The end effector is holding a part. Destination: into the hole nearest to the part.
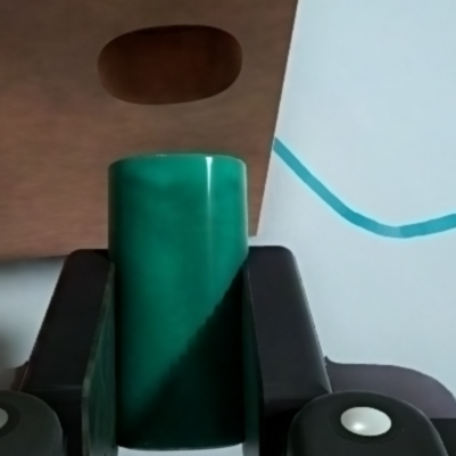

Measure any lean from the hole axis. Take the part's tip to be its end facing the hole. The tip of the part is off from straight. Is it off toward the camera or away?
toward

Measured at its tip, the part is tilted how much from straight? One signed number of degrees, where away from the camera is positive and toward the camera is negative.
-14°

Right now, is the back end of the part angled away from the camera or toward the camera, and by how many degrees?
Away from the camera, 14 degrees

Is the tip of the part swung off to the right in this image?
Yes.

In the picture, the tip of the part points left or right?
right

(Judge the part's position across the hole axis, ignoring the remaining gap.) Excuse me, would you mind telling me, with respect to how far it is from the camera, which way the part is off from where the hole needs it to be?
Too far from the camera
